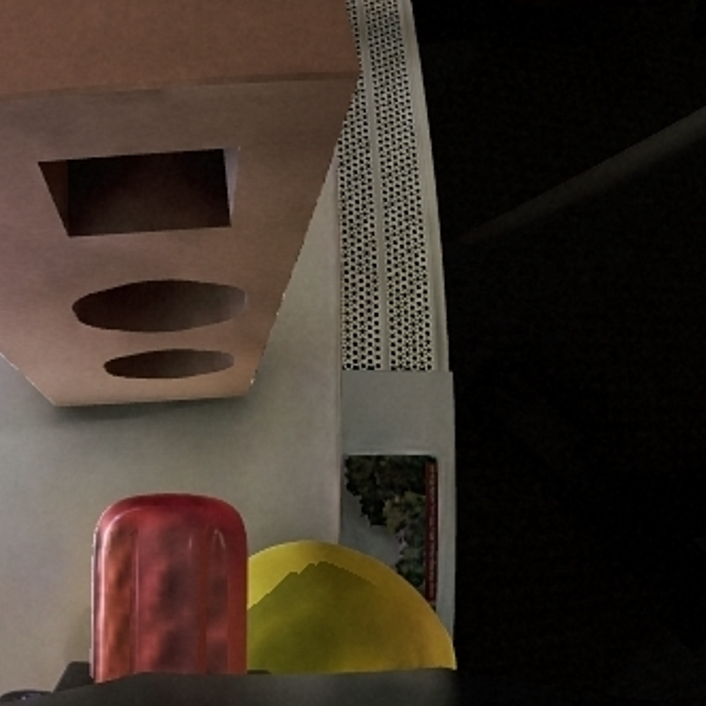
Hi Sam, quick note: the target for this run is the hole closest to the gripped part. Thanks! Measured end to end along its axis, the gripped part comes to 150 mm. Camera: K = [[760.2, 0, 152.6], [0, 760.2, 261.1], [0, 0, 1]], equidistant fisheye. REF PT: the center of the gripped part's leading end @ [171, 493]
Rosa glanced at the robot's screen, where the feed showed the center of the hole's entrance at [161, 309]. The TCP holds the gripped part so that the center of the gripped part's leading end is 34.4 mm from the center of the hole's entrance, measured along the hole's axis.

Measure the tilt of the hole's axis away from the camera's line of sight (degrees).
73°
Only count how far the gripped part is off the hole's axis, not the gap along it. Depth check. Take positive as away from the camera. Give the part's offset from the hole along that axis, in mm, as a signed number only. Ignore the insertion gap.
+6
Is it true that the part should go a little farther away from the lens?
No
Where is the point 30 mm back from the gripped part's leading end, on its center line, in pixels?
[170, 651]
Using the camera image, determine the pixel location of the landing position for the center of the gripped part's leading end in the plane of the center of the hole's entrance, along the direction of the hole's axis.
[161, 317]
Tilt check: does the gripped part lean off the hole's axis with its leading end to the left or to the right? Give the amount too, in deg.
right, 3°
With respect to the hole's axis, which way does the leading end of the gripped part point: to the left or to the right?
right
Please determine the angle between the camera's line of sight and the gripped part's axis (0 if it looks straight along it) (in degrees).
87°
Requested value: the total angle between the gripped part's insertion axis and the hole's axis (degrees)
3°
